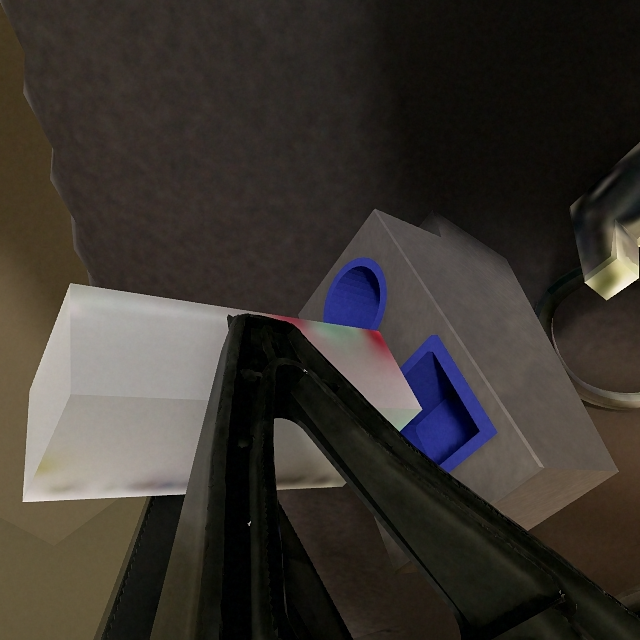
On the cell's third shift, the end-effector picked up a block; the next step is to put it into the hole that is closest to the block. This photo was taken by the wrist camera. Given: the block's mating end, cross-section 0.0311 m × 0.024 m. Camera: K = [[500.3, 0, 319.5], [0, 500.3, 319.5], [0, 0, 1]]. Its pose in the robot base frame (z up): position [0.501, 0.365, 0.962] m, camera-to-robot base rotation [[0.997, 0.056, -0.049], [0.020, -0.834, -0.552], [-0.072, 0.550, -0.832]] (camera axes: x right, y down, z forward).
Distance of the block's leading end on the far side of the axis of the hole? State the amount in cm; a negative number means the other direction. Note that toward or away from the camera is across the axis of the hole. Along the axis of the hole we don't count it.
0.3
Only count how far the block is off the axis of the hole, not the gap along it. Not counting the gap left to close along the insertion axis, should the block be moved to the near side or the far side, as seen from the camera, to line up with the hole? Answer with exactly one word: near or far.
near
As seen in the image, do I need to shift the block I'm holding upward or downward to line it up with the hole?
downward
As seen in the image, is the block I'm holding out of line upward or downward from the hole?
upward
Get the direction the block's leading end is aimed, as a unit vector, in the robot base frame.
[0.77, -0.46, -0.45]
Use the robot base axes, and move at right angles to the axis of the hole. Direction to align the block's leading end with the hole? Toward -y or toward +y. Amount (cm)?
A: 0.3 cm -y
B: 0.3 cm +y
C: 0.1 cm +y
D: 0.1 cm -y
D
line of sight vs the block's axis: 48°
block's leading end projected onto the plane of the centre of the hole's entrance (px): [405, 412]
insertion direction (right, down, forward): [0.80, 0.19, 0.56]
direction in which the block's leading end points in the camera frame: [0.79, 0.18, 0.59]
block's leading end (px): [359, 407]
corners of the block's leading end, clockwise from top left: [376, 327], [422, 409], [342, 486], [311, 405]
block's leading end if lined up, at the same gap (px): [365, 421]
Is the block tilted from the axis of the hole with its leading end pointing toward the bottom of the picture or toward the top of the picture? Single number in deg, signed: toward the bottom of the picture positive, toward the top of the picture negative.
-1
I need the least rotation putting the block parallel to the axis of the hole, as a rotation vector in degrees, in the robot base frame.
[-1, -2, 0]
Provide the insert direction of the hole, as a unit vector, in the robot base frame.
[0.78, -0.46, -0.42]
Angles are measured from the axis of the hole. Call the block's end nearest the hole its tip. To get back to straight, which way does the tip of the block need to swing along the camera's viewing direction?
Toward the camera
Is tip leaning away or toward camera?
away
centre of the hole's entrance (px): [412, 426]
